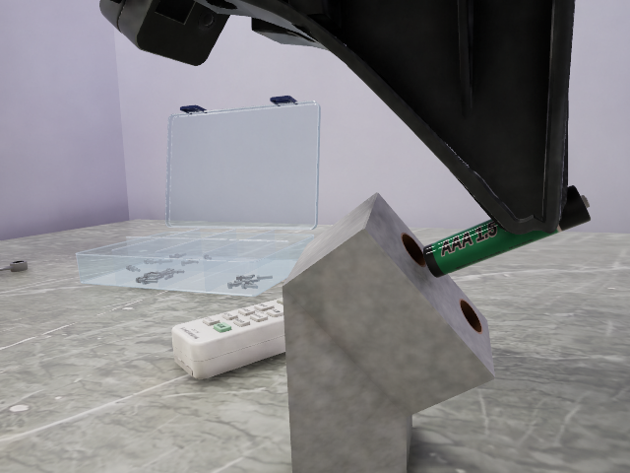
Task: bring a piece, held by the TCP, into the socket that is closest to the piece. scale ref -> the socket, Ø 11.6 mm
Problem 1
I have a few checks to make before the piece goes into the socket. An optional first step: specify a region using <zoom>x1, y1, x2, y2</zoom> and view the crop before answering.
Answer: <zoom>370, 160, 550, 340</zoom>
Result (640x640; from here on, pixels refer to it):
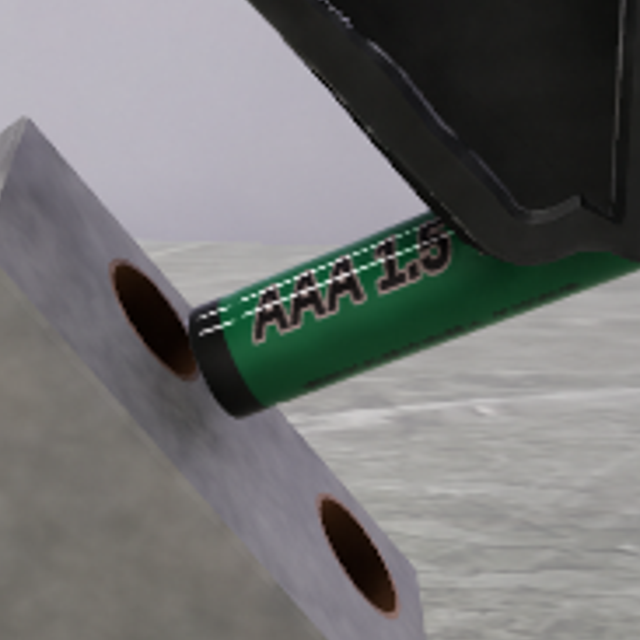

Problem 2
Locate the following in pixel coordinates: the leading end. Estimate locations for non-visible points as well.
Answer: [210, 365]

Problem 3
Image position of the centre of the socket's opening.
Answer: [155, 319]

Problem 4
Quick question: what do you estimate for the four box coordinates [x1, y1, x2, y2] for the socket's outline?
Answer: [113, 263, 196, 375]

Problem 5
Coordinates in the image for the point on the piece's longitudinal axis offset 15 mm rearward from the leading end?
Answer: [380, 299]

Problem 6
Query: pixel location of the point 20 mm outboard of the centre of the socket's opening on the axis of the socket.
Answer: [350, 194]

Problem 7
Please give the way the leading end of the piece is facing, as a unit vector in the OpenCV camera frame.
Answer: [-0.80, 0.39, 0.46]

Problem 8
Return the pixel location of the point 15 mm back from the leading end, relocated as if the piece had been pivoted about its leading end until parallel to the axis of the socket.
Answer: [363, 271]

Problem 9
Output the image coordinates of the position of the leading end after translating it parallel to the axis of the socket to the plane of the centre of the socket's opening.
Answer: [179, 384]

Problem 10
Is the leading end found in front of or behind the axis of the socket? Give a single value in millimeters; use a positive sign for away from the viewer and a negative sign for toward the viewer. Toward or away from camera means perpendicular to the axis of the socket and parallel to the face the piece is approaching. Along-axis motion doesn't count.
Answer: -4.2

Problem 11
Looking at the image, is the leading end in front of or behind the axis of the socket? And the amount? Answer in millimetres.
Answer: 4.2 mm in front

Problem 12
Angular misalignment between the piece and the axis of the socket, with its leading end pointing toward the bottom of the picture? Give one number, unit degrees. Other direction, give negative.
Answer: -10

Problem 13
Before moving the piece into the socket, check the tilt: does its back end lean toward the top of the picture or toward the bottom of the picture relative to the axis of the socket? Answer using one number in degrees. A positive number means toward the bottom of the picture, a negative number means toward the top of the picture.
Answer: +10

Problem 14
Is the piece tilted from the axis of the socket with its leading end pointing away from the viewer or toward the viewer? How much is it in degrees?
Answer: 2 degrees toward
